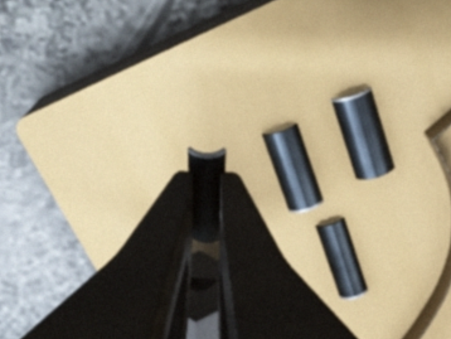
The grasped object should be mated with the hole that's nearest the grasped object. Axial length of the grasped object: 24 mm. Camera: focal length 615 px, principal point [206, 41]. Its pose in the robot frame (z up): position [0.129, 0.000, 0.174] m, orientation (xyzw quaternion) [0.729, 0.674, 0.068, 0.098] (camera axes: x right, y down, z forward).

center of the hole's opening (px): [197, 284]
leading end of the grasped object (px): [206, 238]
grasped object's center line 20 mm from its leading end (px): [206, 167]
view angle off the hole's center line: 34°
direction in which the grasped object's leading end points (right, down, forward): [0.00, 0.82, 0.57]
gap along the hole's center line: 8.3 mm
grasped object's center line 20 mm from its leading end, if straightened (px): [206, 166]
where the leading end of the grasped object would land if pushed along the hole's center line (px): [206, 265]
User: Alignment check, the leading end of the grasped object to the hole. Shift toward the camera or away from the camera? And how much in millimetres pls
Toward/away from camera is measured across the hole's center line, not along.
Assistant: toward, 4.4 mm
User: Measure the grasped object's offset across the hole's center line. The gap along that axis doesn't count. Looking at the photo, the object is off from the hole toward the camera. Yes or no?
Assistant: No
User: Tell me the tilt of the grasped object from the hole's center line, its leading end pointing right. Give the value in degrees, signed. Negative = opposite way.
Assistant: 0
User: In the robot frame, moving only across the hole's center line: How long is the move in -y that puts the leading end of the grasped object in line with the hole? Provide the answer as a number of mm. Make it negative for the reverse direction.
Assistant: 1.7
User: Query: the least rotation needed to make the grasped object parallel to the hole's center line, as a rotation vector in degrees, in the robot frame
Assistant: [0, -1, 0]
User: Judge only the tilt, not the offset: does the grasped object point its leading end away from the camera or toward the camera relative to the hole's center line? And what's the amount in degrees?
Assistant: away, 1°
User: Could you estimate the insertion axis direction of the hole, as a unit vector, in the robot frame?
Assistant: [0.93, -0.09, -0.36]
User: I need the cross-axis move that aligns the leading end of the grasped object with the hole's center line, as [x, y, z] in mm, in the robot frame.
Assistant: [1.4, -1.7, 4.2]
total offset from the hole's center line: 4.8 mm
